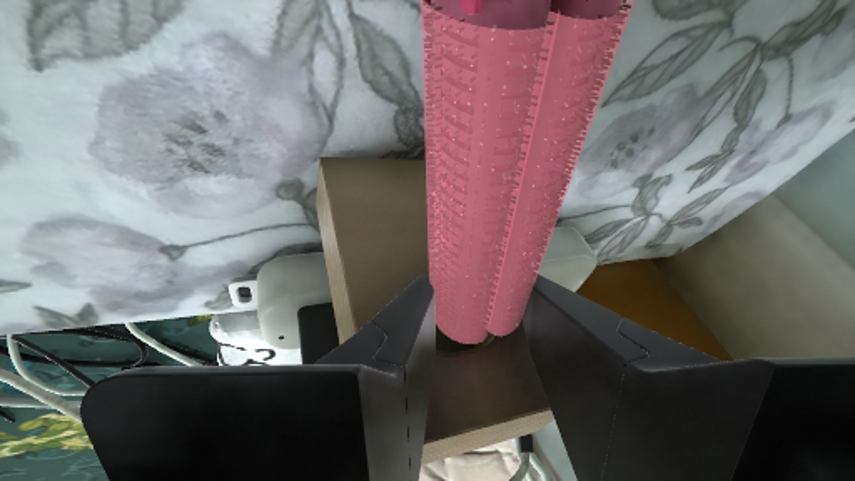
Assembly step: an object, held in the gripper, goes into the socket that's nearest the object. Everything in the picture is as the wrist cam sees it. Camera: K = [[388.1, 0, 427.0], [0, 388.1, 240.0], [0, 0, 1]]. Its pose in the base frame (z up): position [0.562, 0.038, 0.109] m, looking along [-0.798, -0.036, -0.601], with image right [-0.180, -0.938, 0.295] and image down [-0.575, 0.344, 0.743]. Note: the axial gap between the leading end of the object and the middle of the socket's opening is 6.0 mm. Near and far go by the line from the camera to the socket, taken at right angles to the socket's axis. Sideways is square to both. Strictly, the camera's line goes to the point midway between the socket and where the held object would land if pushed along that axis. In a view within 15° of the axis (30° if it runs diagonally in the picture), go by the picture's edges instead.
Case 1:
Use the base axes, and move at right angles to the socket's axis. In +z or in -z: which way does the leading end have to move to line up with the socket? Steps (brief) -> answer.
Move right ≈ -4.9 mm, along [-0.31, -0.61, 0.73]
Move away from the camera ≈ -2.1 mm, along [-0.33, -0.65, -0.69]
z: -4.9 × 0.73 + -2.1 × -0.69 = -2.1 mm
Final answer: -z
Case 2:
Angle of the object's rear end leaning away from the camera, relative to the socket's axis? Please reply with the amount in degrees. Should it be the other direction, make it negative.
-12
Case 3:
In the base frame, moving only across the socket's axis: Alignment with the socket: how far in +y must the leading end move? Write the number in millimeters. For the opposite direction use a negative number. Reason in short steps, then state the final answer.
Move right ≈ -4.9 mm, along [-0.31, -0.61, 0.73]
Move away from the camera ≈ -2.1 mm, along [-0.33, -0.65, -0.69]
y: -4.9 × -0.61 + -2.1 × -0.65 = 4.4 mm
Final answer: 4.4
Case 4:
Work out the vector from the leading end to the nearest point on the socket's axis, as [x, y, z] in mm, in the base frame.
[2.2, 4.4, -2.1]
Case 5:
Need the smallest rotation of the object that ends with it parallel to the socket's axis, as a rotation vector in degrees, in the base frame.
[0, 0, -17]
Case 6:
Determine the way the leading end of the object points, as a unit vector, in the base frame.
[-0.99, 0.17, 0.01]
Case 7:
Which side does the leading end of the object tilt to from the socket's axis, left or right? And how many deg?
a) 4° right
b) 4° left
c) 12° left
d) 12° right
d
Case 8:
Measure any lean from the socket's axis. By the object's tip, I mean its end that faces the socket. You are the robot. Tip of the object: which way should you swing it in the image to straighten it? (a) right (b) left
b
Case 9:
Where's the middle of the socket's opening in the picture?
(452, 311)
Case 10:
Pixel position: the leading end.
(476, 304)
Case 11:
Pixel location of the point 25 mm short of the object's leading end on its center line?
(483, 253)
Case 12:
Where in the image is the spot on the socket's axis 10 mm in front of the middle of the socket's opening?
(463, 292)
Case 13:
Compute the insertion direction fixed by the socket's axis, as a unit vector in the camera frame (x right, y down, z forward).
[-0.26, 0.67, 0.70]
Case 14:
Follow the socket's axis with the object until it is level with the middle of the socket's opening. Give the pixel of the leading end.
(469, 315)
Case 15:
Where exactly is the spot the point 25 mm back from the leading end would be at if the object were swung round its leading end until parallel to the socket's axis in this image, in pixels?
(510, 249)
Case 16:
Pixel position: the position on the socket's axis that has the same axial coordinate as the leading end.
(458, 300)
